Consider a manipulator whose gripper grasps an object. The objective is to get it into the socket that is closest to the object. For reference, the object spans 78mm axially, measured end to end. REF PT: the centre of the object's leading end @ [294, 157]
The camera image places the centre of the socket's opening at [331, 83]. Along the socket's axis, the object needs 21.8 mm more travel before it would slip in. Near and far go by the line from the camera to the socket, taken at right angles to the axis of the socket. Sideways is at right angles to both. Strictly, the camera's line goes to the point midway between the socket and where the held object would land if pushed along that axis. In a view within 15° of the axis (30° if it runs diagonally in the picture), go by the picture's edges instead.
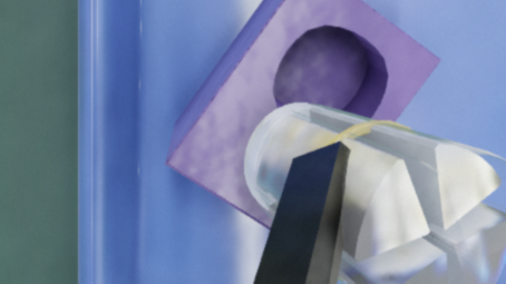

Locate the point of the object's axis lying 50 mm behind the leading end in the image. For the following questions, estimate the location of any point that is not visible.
[389, 209]
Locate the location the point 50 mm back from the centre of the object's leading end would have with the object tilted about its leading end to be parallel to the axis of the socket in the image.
[322, 230]
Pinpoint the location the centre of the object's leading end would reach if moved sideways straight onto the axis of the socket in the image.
[344, 98]
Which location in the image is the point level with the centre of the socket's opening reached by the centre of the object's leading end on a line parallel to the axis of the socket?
[286, 136]
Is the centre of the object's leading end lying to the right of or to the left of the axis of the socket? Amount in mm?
left, 23.9 mm
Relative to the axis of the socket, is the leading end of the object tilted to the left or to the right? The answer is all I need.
left
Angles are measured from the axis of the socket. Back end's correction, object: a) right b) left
b
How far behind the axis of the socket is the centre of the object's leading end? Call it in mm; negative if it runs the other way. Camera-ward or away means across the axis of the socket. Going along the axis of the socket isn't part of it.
8.2
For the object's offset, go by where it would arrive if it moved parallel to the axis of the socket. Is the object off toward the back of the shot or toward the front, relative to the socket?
Toward the back
